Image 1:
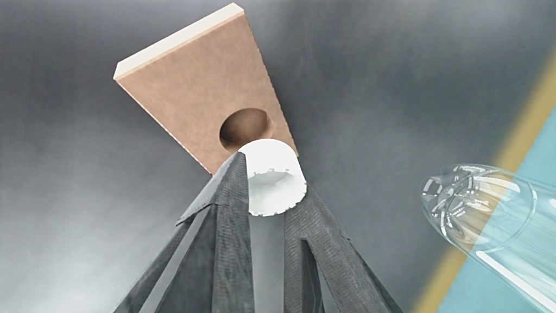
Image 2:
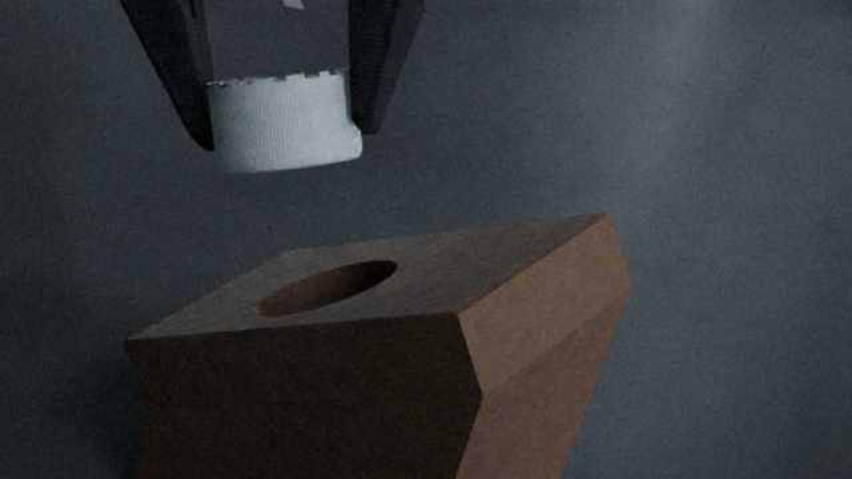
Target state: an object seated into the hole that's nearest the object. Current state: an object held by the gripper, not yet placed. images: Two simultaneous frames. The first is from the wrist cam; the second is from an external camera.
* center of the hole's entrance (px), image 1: x=247, y=132
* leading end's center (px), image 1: x=264, y=163
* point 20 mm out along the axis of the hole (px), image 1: x=259, y=156
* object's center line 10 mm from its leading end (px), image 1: x=267, y=179
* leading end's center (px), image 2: x=290, y=164
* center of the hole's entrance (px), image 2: x=326, y=287
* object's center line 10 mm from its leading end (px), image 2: x=284, y=115
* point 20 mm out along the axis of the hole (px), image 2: x=296, y=197
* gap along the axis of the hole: 27.2 mm
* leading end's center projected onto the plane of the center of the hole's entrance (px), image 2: x=330, y=288
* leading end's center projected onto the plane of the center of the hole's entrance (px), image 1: x=247, y=130

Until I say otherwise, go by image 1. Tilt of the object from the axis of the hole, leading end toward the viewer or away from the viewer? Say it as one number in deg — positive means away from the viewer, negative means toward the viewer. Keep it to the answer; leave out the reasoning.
+4

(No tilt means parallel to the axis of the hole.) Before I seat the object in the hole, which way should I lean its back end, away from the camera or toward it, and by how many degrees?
Away from the camera, by 4 degrees.

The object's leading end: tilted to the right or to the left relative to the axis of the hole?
right

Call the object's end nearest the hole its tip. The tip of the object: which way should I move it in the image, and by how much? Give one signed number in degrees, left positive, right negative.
12°

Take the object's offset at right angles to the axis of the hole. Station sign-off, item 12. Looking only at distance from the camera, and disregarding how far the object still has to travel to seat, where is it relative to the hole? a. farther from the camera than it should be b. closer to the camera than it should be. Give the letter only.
b

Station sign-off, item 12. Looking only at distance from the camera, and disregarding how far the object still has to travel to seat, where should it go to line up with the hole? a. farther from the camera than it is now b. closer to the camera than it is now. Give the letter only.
a

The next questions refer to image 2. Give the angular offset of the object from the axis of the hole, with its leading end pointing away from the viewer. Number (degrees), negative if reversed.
-5

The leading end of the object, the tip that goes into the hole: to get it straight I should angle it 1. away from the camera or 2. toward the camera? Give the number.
1

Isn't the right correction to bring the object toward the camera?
No
